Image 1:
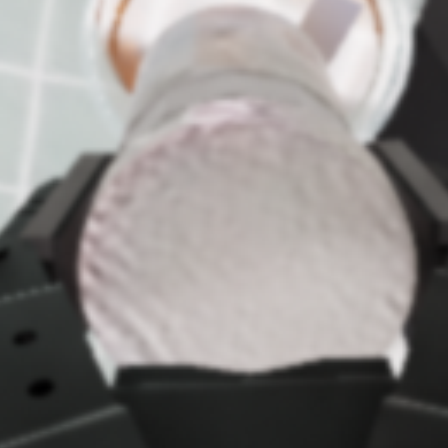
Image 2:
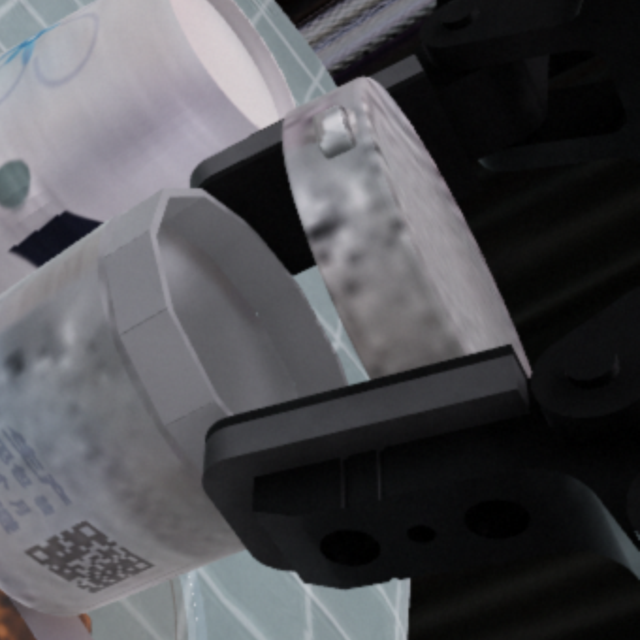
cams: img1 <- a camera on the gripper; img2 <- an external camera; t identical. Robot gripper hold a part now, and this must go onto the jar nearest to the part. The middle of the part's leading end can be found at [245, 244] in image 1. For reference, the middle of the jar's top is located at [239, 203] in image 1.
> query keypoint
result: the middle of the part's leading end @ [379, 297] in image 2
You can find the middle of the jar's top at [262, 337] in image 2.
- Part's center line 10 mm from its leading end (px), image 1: [246, 278]
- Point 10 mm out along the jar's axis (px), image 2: [325, 303]
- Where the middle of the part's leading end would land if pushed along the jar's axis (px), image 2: [276, 351]

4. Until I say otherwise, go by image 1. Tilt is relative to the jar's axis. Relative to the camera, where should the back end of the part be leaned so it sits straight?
Away from the camera
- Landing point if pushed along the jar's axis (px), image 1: [240, 190]
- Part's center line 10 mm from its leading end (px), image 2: [453, 267]

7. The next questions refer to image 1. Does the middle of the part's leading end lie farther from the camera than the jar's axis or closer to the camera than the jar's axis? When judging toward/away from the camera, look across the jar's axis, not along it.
Closer

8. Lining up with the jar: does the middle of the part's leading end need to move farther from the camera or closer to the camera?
Farther
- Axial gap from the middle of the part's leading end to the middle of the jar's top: 16.1 mm

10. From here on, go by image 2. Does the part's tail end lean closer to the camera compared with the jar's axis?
No

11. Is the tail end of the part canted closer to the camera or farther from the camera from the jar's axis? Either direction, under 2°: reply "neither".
Farther
